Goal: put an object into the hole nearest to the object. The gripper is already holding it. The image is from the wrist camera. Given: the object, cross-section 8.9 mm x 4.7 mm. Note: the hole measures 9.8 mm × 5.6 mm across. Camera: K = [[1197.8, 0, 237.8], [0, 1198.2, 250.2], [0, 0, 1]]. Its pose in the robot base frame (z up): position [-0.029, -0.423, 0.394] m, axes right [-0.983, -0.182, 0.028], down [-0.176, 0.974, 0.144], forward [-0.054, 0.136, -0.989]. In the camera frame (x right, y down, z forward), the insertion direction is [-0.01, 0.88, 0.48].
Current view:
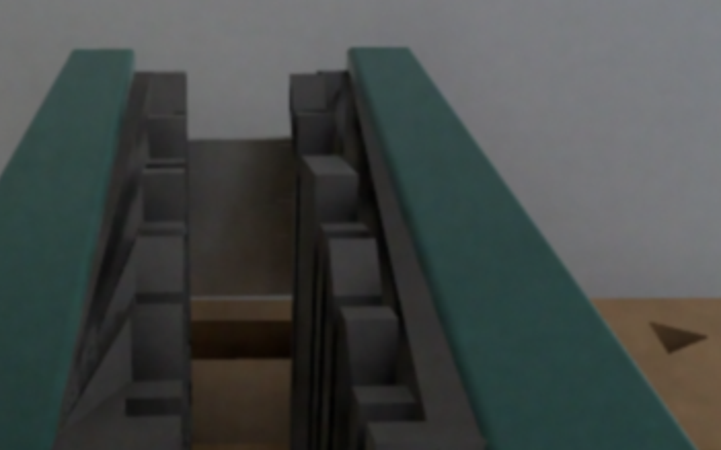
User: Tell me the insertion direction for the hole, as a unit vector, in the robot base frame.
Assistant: [-0.17, 0.92, -0.35]
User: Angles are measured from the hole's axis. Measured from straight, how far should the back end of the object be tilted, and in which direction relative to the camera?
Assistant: 9°, away from the camera
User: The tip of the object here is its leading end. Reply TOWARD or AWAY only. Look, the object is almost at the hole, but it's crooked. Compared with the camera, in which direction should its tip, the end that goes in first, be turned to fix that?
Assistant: TOWARD
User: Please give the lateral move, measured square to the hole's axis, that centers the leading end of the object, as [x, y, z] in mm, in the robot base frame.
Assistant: [0.0, -0.8, -2.1]
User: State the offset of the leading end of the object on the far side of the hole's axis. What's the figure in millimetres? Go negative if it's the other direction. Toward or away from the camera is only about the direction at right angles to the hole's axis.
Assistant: -2
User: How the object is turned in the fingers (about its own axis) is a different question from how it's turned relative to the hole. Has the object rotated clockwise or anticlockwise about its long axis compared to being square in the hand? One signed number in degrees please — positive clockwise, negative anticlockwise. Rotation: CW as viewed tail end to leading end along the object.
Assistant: -1
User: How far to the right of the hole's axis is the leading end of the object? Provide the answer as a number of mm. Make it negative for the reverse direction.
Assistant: 0
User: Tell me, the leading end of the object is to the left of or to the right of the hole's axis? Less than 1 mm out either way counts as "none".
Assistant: none
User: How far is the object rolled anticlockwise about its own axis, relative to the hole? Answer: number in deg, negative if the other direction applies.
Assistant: 0
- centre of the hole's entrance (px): [234, 339]
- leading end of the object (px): [234, 276]
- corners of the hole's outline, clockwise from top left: [172, 320], [294, 320], [299, 358], [171, 359]
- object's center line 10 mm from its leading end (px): [234, 163]
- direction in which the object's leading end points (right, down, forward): [0.00, 0.79, 0.61]
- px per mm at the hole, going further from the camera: 6.9
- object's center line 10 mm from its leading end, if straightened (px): [235, 152]
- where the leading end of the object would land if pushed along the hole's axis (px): [233, 355]
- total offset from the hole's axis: 2 mm
